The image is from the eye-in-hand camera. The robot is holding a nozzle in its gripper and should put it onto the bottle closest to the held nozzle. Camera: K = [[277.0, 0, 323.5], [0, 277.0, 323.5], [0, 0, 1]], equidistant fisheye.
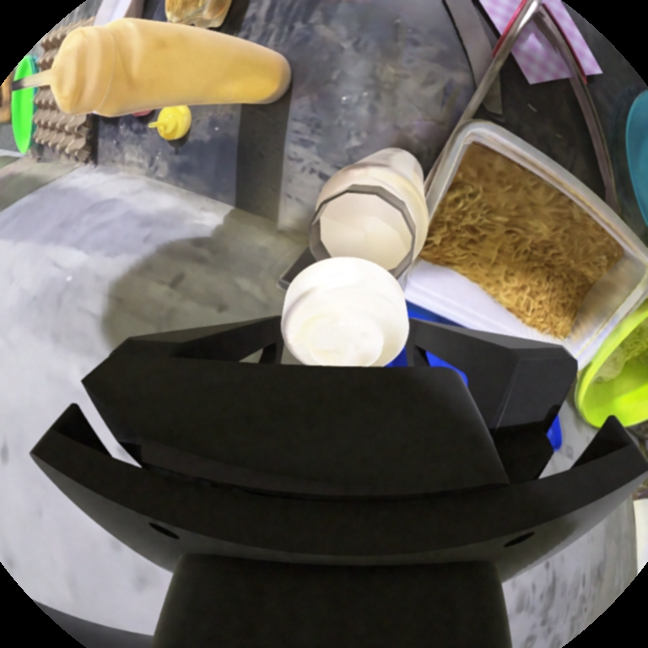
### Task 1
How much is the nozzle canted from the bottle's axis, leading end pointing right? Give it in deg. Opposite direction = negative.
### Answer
-16

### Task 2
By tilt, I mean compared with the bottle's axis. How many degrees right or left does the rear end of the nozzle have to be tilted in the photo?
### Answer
16° left.

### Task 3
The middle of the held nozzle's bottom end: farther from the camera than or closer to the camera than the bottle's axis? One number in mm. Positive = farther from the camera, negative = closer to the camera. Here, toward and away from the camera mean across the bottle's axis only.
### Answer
23.1

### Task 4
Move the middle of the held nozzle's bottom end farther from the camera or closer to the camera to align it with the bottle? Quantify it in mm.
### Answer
Closer, 23.1 mm
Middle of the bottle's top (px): [359, 243]
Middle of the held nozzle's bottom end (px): [345, 309]
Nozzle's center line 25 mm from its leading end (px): [345, 354]
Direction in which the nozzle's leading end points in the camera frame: [0.05, -0.73, 0.68]
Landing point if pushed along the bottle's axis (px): [354, 286]
